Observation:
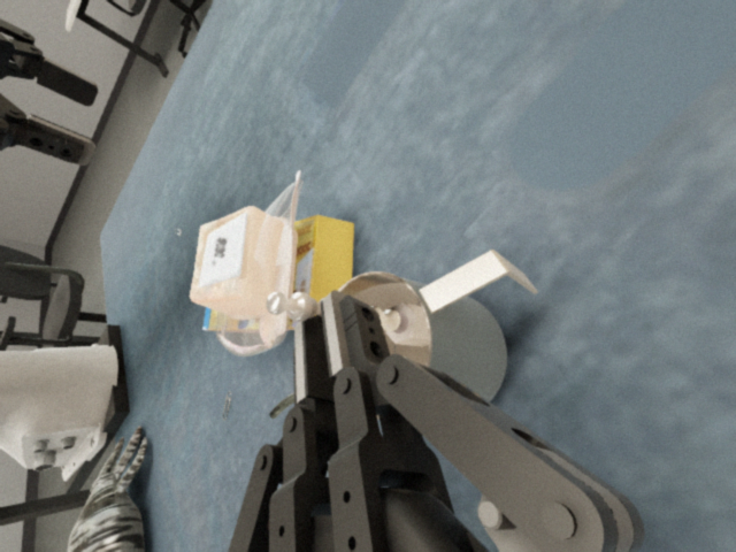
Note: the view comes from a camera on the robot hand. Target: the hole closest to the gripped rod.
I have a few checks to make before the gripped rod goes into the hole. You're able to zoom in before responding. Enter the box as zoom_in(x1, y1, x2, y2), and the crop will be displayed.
zoom_in(340, 270, 460, 390)
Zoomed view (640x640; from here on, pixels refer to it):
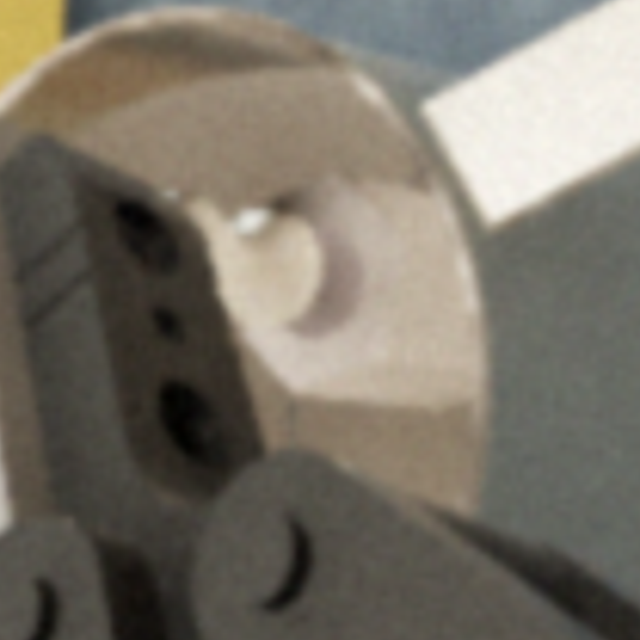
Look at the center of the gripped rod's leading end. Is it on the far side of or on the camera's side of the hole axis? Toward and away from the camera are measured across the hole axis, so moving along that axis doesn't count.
Camera's side
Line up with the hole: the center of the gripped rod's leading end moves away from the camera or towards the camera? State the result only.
Away
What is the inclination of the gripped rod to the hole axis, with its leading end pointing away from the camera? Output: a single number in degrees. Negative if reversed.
2
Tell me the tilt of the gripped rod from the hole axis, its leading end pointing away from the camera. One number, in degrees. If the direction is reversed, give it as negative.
2
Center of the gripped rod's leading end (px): x=277, y=268
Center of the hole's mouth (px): x=314, y=281
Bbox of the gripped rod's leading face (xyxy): [230, 211, 325, 325]
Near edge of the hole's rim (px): x=362, y=290
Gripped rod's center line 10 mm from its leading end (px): x=220, y=259
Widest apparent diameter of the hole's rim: 116 px
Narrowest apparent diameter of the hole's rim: 95 px
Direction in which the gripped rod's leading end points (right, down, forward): [0.61, 0.18, 0.77]
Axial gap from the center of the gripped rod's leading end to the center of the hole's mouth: 12.9 mm
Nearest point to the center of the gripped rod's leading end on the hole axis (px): x=244, y=267
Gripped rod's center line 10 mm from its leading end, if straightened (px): x=218, y=256
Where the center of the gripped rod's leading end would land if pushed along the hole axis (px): x=346, y=281
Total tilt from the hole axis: 2 degrees
